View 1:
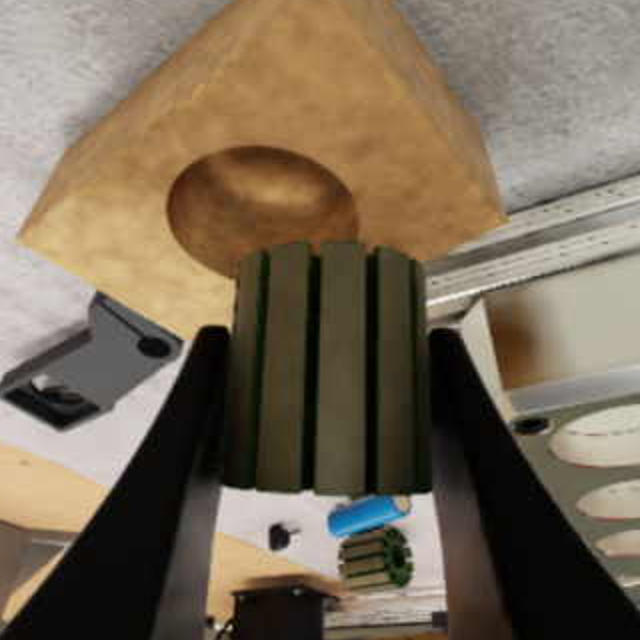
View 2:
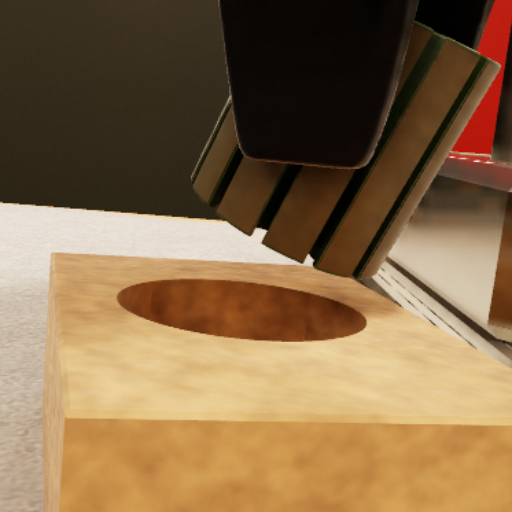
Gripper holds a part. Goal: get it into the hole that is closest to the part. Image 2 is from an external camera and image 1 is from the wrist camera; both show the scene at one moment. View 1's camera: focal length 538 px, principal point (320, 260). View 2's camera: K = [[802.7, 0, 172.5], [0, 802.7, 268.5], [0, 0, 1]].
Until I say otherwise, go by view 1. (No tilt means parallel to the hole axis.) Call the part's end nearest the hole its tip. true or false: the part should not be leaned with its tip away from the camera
false

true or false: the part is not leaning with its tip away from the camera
true

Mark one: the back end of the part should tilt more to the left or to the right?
left

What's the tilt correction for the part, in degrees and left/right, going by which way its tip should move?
2° right

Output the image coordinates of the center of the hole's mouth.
(263, 225)

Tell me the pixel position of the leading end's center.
(331, 273)

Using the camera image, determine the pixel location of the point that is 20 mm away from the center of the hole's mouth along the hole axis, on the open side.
(254, 292)

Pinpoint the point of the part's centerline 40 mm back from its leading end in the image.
(325, 472)

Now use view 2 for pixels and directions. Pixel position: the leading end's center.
(283, 222)

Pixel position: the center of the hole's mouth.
(240, 305)

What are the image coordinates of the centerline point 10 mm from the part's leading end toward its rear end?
(308, 177)

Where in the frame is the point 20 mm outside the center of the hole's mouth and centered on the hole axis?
(251, 195)

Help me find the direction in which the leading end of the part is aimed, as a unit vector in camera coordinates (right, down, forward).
[-0.41, 0.84, 0.36]

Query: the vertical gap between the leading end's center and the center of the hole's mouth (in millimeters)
14 mm

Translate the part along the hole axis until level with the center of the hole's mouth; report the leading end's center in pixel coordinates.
(275, 293)

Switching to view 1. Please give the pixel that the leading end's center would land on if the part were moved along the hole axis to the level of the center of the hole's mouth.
(331, 227)

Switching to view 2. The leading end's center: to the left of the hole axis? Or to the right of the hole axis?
Right

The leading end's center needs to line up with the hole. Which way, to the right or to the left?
Left
